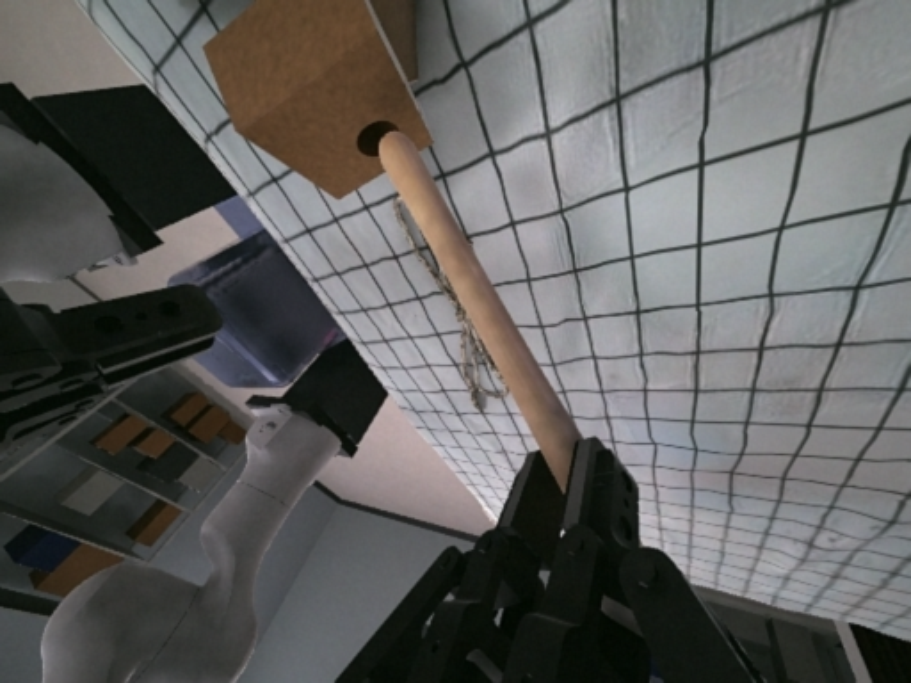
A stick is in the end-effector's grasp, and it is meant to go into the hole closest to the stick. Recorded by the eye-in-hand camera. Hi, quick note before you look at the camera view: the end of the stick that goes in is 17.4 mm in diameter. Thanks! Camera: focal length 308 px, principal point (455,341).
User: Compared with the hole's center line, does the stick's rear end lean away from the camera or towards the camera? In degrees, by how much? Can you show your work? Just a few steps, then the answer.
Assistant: Leading end at (391,142)
50 mm back along its center line: (441,232)
If it were straight, that would be at (432,240)
The difference has a component of 2.9 px towards the camera
At about 0.85 px/mm, that's 2.9 / 0.85 = 3.4 mm
Its rear end leans asin(3.4 / 50) = 4° that way, so its leading end points away from the camera
=> towards, 4°
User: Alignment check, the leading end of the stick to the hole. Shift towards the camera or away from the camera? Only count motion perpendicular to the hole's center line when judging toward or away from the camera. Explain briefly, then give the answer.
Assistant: Leading end at (391,142), hole at (378,139)
Gap along the axis ≈ 14.8 mm
Pushed straight in, it lands at (379,114)
Its miss has a component of 22.6 px towards the camera
Scale that way ≈ 1.59 px/mm
Offset = 22.6 / 1.59 = 14.2 mm
=> away
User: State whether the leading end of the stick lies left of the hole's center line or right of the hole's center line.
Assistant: right
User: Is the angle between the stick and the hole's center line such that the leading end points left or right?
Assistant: left
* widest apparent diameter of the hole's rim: 45 px
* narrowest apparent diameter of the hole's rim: 33 px
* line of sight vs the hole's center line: 52°
